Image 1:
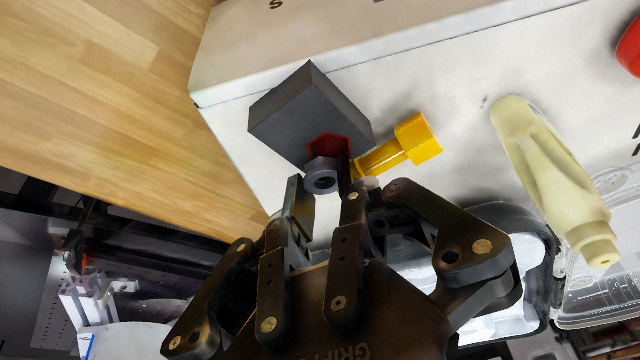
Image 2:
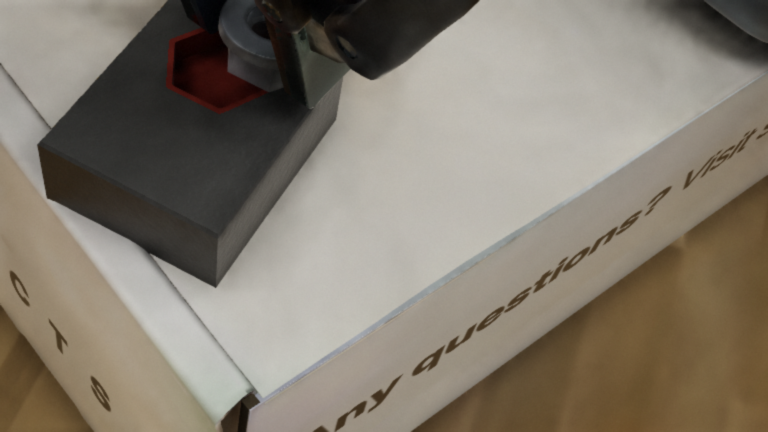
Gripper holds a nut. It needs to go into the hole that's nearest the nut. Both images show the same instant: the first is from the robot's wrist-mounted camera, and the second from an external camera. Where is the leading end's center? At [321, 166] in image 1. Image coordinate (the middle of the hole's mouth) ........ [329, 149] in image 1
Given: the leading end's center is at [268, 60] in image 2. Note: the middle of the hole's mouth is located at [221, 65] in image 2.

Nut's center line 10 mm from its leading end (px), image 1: [324, 180]
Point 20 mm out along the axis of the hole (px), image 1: [332, 176]
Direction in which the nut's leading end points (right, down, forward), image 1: [-0.16, -0.80, 0.57]
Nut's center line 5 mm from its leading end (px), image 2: [270, 44]
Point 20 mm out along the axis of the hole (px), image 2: [223, 5]
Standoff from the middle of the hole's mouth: 4 mm
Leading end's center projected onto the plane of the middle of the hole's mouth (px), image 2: [267, 71]
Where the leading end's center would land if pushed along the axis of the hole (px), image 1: [320, 161]
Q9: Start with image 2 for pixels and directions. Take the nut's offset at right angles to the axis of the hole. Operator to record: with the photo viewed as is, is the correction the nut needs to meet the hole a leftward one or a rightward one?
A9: Leftward
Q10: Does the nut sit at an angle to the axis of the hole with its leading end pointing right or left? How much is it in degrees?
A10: 2.7° left
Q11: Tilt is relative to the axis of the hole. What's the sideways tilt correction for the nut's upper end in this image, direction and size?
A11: Left, 2.7°
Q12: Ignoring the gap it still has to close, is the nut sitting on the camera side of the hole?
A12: Yes
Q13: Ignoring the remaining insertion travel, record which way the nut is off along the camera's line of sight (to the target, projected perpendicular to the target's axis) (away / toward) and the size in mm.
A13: Toward, 1 mm
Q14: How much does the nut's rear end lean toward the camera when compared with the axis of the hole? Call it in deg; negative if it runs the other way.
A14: -6.2
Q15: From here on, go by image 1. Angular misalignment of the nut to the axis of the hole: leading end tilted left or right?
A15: Left
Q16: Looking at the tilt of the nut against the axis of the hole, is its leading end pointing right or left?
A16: Left
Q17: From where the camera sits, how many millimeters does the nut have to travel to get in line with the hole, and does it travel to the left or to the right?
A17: 6 mm, to the right
